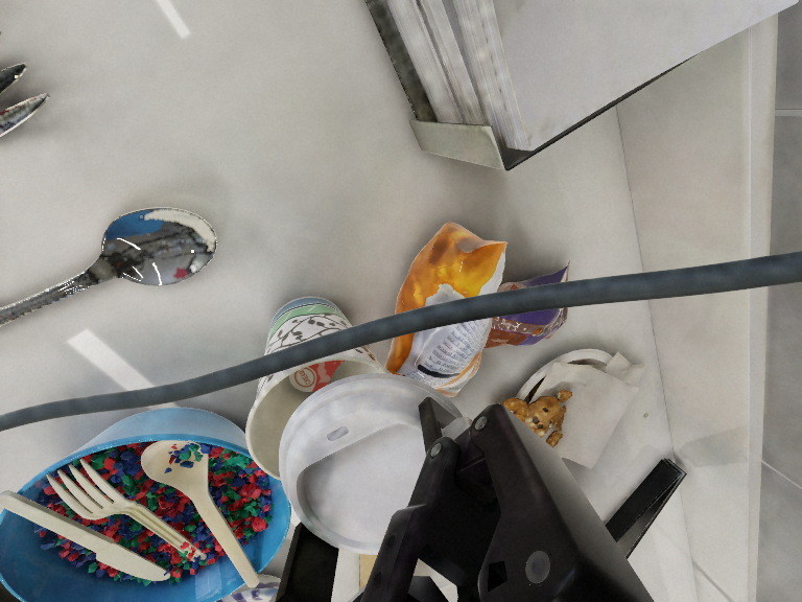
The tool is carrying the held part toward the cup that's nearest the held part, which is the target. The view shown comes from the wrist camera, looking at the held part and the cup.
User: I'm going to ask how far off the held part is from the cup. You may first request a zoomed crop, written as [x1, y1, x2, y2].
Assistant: [100, 222, 480, 602]
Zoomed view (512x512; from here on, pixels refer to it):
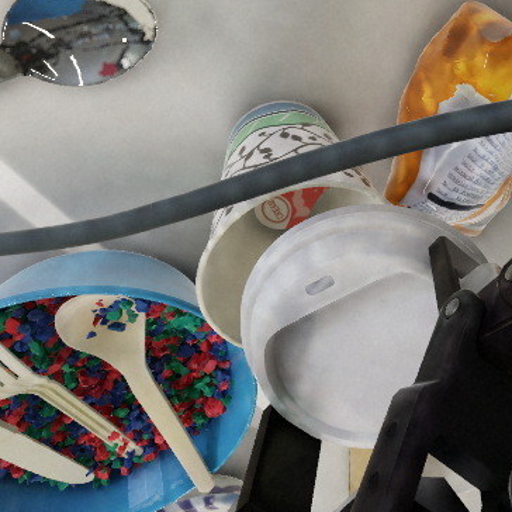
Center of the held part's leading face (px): (373, 322)
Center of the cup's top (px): (310, 275)
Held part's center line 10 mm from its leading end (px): (372, 342)
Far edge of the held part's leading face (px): (395, 423)
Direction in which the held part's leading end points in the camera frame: [-0.04, -0.30, 0.95]
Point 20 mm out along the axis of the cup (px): (319, 310)
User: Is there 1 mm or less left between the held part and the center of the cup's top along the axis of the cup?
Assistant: No
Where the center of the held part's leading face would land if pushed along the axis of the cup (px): (347, 249)
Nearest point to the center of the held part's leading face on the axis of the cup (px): (330, 352)
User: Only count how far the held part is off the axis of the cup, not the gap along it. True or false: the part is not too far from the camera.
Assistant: True
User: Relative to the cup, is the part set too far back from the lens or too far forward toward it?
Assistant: Too far forward toward the lens, 6.2 mm.
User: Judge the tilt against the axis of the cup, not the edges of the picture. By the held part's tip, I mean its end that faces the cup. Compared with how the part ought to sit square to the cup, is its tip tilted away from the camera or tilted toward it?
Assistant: Away from the camera
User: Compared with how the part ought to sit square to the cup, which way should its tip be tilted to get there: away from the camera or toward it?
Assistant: Toward it
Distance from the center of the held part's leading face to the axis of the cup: 18.1 mm
